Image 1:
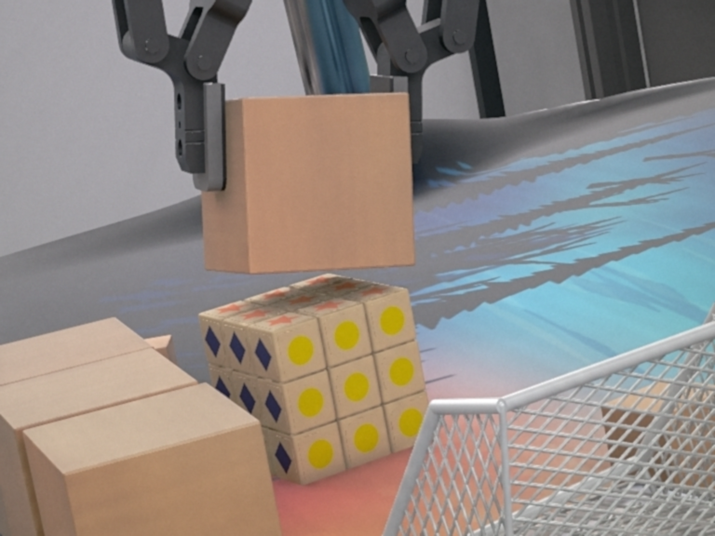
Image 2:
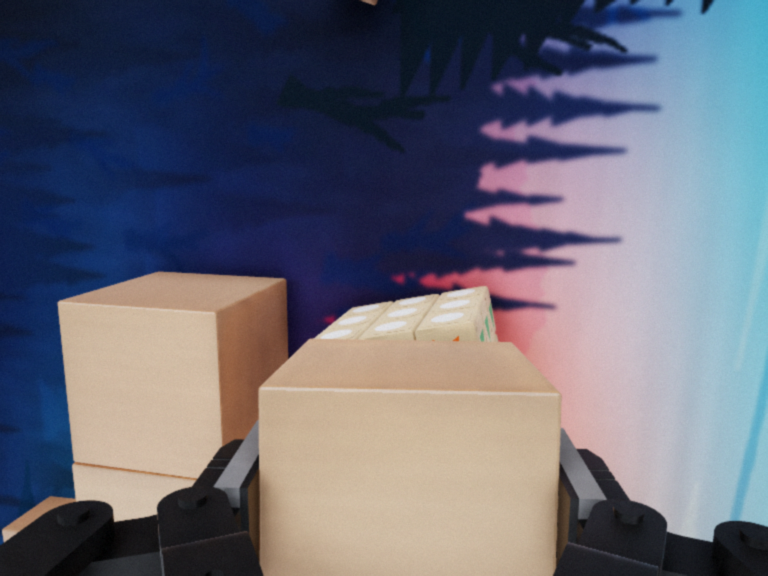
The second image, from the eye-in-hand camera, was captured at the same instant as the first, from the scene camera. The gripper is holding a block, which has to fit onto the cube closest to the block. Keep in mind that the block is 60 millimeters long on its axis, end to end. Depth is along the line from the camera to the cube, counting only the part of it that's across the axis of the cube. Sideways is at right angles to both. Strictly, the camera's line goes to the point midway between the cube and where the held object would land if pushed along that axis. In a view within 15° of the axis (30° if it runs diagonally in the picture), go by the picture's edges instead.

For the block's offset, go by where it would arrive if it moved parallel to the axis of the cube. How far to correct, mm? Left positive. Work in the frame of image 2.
4.3 mm
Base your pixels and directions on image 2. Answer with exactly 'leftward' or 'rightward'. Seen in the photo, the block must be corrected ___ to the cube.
leftward
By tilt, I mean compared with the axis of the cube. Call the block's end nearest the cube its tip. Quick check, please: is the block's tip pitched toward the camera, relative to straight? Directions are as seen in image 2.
No
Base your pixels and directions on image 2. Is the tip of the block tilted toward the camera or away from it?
away
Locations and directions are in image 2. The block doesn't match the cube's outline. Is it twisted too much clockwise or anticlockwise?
clockwise
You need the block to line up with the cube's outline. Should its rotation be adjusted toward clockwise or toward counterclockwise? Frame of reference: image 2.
It should be adjusted toward counterclockwise.
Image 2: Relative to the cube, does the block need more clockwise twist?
No.
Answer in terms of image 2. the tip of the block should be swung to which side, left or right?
right
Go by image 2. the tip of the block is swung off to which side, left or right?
left
